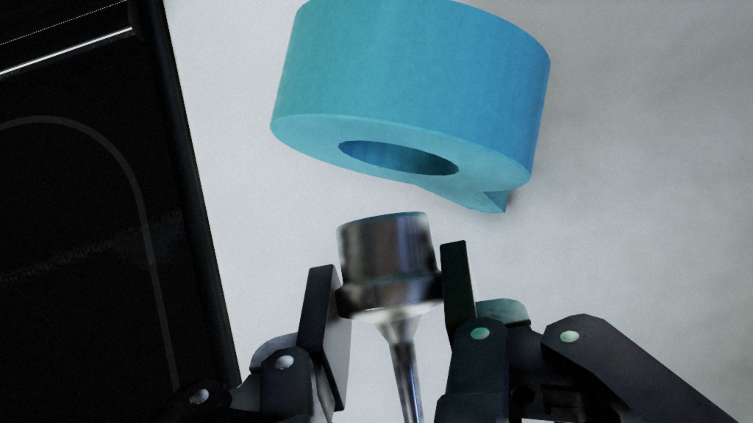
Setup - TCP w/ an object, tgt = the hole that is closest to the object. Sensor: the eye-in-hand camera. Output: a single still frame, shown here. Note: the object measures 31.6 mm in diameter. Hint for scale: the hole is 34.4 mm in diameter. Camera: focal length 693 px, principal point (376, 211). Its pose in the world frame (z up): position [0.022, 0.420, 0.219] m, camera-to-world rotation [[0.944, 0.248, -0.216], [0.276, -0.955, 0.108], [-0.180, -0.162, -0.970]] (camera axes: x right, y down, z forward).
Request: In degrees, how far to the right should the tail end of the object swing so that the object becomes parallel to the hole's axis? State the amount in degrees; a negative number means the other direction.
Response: -21

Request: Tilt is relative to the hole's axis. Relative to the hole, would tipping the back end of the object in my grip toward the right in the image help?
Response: No

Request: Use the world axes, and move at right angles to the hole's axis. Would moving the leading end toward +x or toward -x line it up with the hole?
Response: +x

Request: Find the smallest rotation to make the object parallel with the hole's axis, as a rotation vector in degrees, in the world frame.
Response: [-4, 0, -21]

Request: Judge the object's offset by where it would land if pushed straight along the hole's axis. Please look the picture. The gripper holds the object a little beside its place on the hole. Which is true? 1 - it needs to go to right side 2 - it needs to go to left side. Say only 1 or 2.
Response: 1

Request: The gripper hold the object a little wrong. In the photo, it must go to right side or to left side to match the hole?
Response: Right side

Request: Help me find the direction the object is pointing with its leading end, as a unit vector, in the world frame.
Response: [-0.42, 0.90, 0.06]

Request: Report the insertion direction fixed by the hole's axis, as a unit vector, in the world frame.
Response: [-0.08, 1.00, 0.00]
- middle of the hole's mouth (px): (398, 159)
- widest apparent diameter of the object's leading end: 95 px
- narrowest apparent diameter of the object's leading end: 11 px
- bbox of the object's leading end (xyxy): [334, 210, 427, 228]
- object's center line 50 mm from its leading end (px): (411, 404)
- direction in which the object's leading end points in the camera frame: [-0.16, -0.98, 0.13]
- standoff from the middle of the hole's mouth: 18 mm
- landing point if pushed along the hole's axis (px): (394, 156)
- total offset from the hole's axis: 3 mm
